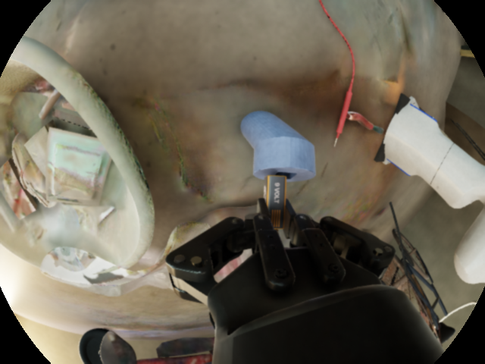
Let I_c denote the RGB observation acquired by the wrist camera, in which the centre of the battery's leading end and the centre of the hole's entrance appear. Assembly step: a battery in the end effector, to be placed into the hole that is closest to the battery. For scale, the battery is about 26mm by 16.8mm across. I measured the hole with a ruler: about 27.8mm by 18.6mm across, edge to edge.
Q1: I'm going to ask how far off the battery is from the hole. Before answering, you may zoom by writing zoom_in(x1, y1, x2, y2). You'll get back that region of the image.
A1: zoom_in(210, 160, 310, 260)
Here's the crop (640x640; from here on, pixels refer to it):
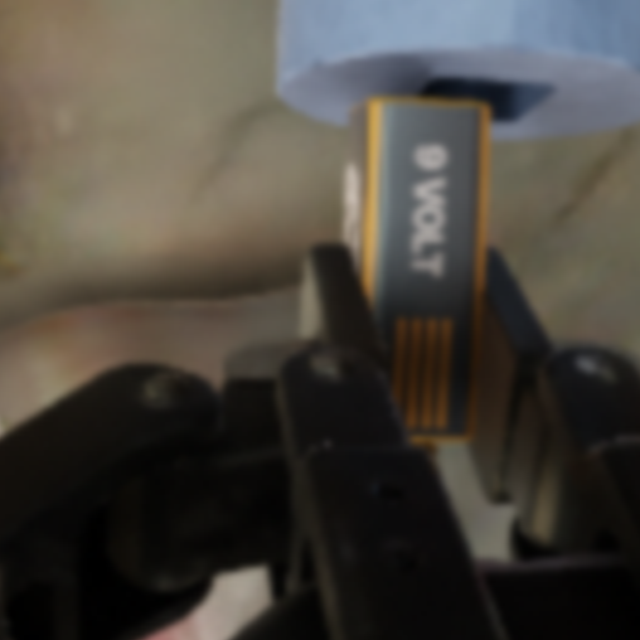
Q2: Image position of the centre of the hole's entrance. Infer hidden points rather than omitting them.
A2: [476, 101]
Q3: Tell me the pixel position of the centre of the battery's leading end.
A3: [415, 105]
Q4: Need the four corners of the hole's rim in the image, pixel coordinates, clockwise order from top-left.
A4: [433, 75], [563, 85], [512, 123], [399, 116]
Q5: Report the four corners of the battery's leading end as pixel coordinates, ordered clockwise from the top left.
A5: [345, 109], [368, 96], [495, 101], [454, 113]
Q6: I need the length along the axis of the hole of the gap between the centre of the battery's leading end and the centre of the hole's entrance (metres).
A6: 0.0029 m
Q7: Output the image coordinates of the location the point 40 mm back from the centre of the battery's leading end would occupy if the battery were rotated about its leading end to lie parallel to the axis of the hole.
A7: [404, 393]
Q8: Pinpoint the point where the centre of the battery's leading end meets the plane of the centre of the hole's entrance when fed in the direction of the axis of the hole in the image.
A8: [415, 85]
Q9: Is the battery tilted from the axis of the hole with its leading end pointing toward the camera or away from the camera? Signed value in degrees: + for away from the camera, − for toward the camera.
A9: -8
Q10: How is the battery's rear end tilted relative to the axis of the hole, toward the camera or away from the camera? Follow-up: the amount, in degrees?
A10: Away, 8°
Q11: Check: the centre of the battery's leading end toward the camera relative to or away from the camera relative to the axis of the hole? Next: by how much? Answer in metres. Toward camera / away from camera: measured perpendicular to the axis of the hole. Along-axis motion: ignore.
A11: Hard to tell from this view: probably between 0.0180 m toward and 0.0040 m toward. I'd look again from closer, or from another side.
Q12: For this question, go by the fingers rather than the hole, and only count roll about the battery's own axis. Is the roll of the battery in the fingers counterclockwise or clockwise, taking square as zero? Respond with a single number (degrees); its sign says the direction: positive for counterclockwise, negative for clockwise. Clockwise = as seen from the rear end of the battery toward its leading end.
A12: 1
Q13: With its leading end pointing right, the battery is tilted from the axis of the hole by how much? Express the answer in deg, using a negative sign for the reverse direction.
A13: 0
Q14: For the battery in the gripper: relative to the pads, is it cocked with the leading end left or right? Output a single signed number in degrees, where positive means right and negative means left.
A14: 0
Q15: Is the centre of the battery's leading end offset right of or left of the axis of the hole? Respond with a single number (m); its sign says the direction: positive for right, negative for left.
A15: -0.0088
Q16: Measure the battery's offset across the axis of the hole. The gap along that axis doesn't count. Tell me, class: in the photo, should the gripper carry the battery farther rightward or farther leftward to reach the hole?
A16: It should carry it farther rightward.
